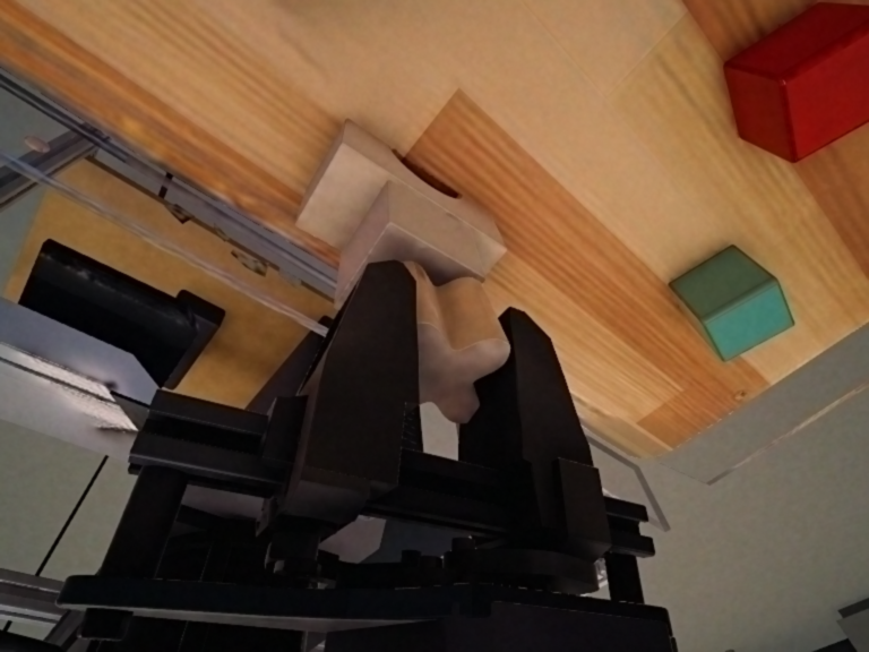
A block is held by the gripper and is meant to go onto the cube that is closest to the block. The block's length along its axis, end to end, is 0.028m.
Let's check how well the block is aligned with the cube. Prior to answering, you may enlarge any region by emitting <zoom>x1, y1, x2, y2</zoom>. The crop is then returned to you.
<zoom>190, 140, 540, 490</zoom>
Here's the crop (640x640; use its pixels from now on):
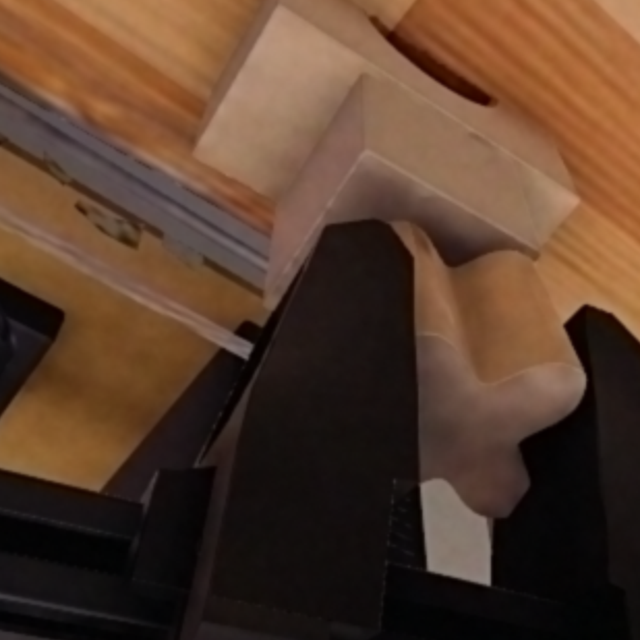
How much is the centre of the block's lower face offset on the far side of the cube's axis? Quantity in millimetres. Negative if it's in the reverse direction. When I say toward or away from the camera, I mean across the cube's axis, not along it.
3.0
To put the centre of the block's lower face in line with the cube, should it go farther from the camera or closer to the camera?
Closer
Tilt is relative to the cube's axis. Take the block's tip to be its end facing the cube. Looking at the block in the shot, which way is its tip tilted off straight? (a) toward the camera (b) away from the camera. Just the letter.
b
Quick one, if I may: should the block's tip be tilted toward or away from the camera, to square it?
Toward
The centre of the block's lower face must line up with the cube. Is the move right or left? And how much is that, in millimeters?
3.9 mm left
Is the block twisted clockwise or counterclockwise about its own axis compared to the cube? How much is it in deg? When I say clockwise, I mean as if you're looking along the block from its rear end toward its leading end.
14° counterclockwise
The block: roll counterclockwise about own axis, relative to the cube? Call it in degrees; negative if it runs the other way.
14
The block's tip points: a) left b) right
a
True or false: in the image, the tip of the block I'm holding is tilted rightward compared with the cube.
False
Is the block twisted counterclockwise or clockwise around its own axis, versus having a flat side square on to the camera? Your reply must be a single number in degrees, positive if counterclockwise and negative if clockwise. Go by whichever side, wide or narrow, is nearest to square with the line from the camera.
-31
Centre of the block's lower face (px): (432, 309)
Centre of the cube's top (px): (401, 280)
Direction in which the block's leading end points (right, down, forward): [-0.14, -0.55, 0.82]
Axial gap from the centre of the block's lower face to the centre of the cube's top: 3.8 mm
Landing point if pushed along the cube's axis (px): (430, 294)
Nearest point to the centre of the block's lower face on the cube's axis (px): (402, 295)
